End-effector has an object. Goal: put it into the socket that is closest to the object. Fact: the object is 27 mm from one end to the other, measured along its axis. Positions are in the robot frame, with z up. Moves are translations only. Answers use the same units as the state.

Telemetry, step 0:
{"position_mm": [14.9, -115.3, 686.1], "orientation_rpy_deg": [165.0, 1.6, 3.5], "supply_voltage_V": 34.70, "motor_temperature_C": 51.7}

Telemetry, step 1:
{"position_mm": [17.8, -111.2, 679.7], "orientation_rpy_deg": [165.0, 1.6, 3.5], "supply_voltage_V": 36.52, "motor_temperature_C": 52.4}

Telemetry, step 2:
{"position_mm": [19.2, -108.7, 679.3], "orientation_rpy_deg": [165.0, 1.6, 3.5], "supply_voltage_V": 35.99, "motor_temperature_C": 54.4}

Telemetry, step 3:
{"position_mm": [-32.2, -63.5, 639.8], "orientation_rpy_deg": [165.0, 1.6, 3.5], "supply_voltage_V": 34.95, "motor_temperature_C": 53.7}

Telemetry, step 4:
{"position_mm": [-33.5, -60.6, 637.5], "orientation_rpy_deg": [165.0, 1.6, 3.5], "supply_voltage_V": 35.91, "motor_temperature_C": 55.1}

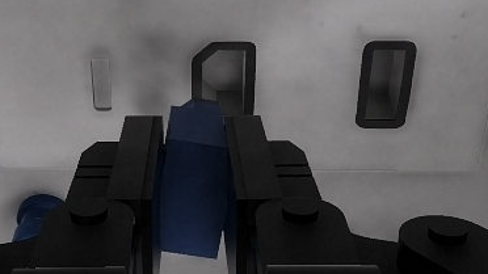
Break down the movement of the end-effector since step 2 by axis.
[-52.7, 48.1, -41.8]
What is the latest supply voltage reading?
35.91 V
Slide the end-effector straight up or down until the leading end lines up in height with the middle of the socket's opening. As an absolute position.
[-33.5, -60.6, 613.2]
